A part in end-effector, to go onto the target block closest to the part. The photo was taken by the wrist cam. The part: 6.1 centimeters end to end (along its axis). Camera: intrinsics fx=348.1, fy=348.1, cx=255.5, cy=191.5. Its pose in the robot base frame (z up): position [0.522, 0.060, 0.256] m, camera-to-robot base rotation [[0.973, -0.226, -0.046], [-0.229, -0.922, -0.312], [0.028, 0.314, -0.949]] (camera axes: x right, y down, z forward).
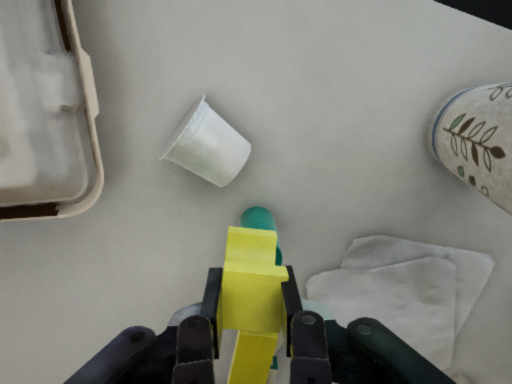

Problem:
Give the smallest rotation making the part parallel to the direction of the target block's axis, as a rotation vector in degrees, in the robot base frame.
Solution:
[5, -2, 0]
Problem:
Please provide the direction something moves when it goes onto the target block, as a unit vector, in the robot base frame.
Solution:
[0.00, 0.00, -1.00]
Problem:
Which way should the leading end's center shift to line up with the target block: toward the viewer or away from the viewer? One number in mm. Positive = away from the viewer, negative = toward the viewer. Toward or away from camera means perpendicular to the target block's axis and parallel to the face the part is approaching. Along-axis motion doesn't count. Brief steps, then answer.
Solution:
Leading end at (249, 250), target block at (260, 260)
Gap along the axis ≈ 2.0 mm
Pushed straight on, it lands at (249, 249)
Its miss has a component of 11.7 px toward the viewer
Scale that way ≈ 1.42 px/mm
Offset = 11.7 / 1.42 = 8.2 mm
=> 8.2
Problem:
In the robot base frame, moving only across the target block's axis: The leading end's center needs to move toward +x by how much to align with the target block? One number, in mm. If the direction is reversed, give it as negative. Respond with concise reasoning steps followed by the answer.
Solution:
Move to the right ≈ 6.4 mm, along [0.98, -0.19, 0.00]
Move away from the viewer ≈ 8.2 mm, along [-0.19, -0.98, 0.00]
x: 6.4 × 0.98 + 8.2 × -0.19 = 4.7 mm
=> 4.7
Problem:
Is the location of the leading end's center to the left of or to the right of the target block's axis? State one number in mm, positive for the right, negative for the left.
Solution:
-6.4
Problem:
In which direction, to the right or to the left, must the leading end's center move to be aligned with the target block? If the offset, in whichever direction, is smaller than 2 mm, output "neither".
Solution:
right
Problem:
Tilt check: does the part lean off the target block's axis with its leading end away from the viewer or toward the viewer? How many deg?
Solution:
away, 5°
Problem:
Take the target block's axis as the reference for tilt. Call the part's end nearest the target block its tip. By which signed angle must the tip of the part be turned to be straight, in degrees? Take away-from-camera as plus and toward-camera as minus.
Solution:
-5°
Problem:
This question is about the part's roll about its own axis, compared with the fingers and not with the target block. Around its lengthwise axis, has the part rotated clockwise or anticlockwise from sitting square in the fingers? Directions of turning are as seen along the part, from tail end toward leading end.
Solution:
clockwise
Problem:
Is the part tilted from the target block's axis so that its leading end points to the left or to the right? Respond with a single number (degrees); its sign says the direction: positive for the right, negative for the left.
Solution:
-1
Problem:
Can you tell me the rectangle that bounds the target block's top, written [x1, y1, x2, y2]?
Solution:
[238, 240, 282, 279]
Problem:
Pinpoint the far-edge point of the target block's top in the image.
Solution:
(261, 279)
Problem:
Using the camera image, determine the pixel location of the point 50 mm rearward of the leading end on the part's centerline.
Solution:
(251, 290)
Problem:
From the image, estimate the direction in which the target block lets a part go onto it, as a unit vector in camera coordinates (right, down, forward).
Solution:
[-0.03, -0.31, 0.95]
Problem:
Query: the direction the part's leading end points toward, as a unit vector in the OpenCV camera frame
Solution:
[-0.04, -0.22, 0.97]
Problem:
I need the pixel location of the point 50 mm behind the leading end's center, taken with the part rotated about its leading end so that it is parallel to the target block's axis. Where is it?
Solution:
(250, 299)
